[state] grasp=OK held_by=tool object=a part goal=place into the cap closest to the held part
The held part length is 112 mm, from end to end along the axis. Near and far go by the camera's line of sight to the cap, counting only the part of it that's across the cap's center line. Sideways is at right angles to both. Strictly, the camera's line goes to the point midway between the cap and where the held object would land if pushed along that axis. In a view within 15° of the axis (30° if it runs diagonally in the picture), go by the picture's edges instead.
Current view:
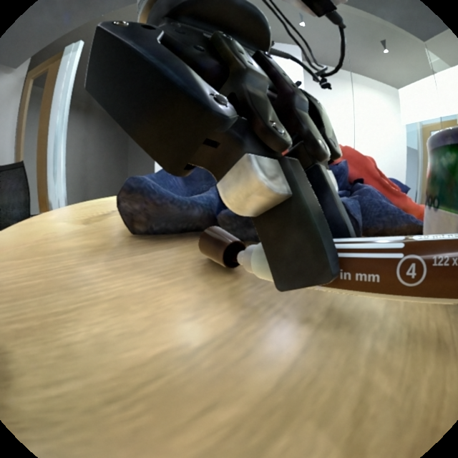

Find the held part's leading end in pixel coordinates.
(233, 257)
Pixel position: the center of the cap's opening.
(234, 254)
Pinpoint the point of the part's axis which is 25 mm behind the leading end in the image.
(271, 261)
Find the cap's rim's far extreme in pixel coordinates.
(243, 259)
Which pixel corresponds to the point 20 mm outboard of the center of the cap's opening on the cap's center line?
(261, 270)
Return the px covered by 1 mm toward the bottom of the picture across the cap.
2.0
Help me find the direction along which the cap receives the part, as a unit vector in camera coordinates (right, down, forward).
[-0.55, -0.24, 0.80]
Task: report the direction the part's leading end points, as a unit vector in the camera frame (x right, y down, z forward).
[-0.60, 0.04, 0.80]
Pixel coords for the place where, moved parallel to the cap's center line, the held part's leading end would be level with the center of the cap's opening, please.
(231, 256)
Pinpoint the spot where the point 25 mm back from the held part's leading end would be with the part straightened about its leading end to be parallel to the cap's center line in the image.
(268, 278)
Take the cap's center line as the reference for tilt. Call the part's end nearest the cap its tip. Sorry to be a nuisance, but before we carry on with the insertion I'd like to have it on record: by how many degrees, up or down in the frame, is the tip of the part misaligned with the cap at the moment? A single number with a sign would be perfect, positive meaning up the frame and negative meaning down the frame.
-15°
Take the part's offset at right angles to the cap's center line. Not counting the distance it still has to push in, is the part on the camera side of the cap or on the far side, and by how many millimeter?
On the camera side, 1 mm.
